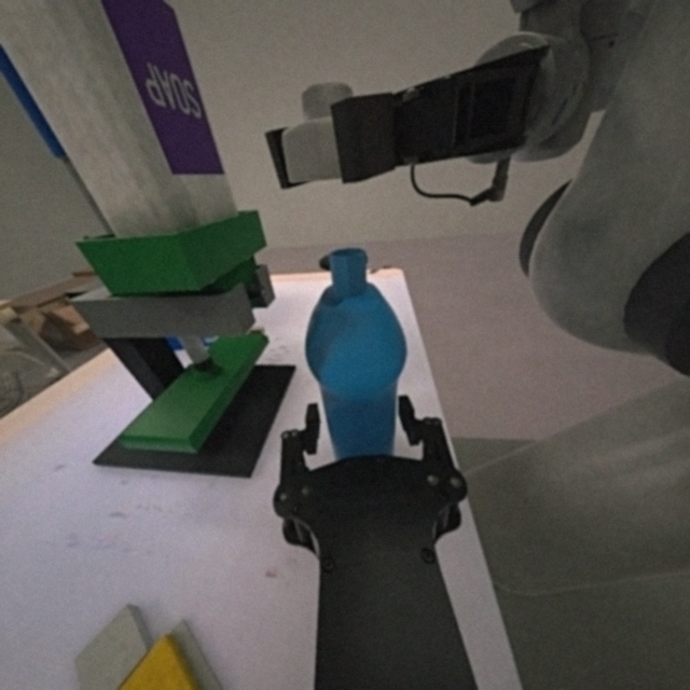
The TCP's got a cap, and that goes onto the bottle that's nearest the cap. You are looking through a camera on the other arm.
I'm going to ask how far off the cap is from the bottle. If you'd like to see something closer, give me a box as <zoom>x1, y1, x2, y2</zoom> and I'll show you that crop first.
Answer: <zoom>140, 10, 460, 330</zoom>
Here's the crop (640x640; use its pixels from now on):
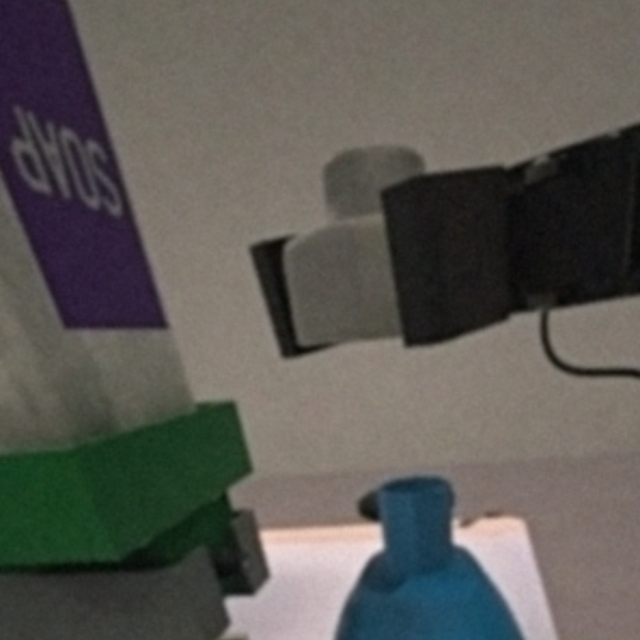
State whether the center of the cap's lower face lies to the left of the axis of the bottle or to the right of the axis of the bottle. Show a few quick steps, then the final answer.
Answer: Lower end at (386, 338), bottle at (413, 485)
Gap along the axis ≈ 29.6 mm
Pushed straight on, it lands at (400, 496)
Its miss has a component of 13.7 px left
Scale that way ≈ 4.24 px/mm
Offset = 13.7 / 4.24 = 3.2 mm
So: Left
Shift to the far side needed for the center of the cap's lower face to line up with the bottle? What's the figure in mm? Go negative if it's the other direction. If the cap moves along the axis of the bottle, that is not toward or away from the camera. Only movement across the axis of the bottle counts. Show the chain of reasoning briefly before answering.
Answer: Lower end at (386, 338), bottle at (413, 485)
Gap along the axis ≈ 29.6 mm
Pushed straight on, it lands at (400, 496)
Its miss has a component of 9.8 px to the near side
Scale that way ≈ 1.13 px/mm
Offset = 9.8 / 1.13 = 8.7 mm
So: 8.7
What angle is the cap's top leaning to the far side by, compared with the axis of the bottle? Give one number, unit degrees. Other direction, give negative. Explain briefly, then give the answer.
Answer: Lower end at (386, 338)
20 mm back along its center line: (373, 192)
If it were straight, that would be at (373, 192)
The difference has a component of 0.2 px to the far side
At about 1.52 px/mm, that's 0.2 / 1.52 = 0.1 mm
Its top leans asin(0.1 / 20) = 0° that way
So: 0
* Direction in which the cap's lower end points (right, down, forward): [0.08, 0.82, 0.57]
